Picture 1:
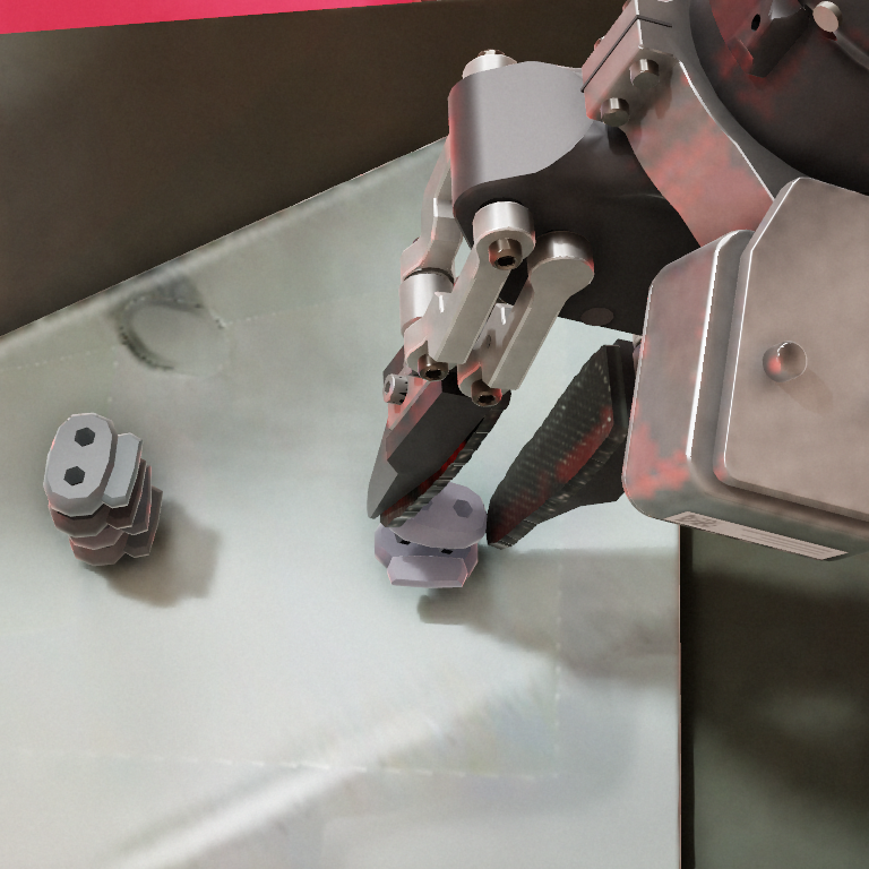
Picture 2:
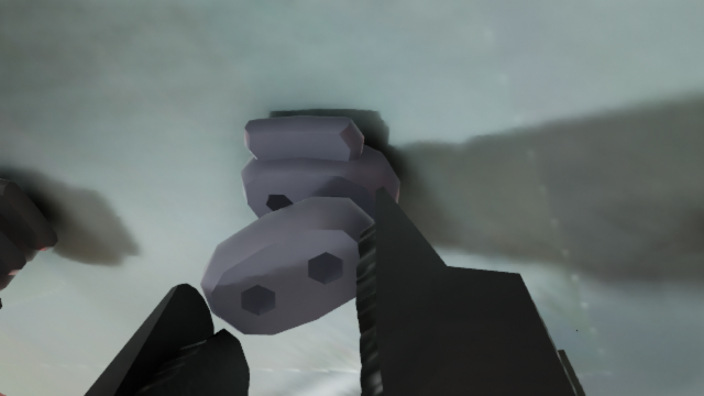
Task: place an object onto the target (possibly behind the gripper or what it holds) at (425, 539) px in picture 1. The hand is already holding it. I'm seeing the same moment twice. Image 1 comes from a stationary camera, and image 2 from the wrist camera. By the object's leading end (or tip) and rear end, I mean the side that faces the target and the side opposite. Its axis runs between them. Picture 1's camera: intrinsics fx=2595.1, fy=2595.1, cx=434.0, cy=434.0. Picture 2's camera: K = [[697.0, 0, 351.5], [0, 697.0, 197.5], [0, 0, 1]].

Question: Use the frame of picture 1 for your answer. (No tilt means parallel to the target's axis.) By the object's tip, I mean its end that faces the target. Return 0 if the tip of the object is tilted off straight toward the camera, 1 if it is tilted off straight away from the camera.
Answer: 0

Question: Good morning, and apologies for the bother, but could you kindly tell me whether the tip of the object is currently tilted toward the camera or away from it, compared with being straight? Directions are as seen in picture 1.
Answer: Toward

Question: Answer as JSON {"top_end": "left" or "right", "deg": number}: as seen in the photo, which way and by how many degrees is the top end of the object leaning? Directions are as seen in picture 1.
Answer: {"top_end": "right", "deg": 25}

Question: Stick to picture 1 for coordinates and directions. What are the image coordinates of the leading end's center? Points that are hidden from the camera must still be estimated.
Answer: [428, 521]

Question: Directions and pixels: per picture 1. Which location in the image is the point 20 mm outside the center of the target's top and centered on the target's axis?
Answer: [424, 498]

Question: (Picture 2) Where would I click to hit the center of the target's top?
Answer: [310, 205]

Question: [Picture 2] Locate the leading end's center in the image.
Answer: [292, 249]

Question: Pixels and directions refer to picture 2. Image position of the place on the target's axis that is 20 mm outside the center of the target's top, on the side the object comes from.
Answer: [254, 326]

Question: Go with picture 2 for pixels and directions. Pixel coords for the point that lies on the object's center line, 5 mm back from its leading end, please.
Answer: [291, 273]

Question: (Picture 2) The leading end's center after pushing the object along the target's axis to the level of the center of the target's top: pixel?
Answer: [313, 203]

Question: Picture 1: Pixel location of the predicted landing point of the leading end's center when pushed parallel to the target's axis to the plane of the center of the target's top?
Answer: [429, 538]

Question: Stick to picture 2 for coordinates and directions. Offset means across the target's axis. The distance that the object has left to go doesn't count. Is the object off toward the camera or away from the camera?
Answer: toward the camera

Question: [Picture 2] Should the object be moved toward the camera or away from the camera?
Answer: away from the camera

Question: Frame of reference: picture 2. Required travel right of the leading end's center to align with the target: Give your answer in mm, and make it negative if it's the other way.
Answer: 0

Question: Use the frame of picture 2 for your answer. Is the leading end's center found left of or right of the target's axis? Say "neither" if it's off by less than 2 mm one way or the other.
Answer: neither
